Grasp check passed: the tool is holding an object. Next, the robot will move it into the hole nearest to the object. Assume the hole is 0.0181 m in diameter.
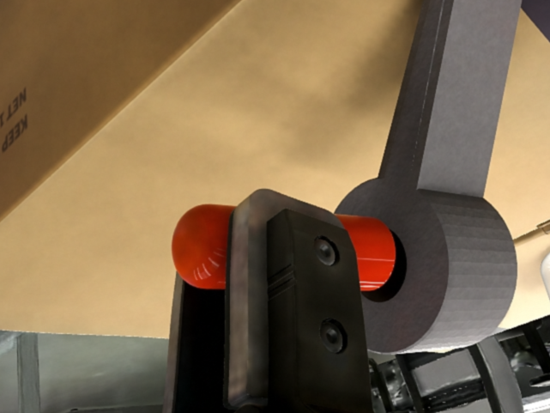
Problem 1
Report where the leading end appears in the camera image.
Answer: (369, 253)

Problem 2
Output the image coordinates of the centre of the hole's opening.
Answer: (377, 263)

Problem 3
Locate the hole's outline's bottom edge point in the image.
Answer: (376, 302)

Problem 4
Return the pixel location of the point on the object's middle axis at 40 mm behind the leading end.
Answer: (217, 246)

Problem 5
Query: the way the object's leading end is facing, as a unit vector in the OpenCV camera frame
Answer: [0.82, 0.09, 0.56]

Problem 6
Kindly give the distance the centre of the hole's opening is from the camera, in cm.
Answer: 14.5 cm

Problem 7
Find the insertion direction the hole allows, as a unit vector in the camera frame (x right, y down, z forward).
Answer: [0.81, 0.09, 0.58]

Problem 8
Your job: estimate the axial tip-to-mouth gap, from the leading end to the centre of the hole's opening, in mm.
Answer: 6.4 mm

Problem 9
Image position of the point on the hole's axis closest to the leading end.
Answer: (358, 263)

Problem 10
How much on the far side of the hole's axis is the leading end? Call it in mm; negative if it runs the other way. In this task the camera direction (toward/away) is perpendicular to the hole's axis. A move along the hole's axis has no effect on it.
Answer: -3.6

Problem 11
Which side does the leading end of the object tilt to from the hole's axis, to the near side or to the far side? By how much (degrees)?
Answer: Near side, 1 degree

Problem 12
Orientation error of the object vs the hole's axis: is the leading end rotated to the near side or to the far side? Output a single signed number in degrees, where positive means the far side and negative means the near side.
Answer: -1

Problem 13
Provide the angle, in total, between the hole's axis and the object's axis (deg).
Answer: 1 degree
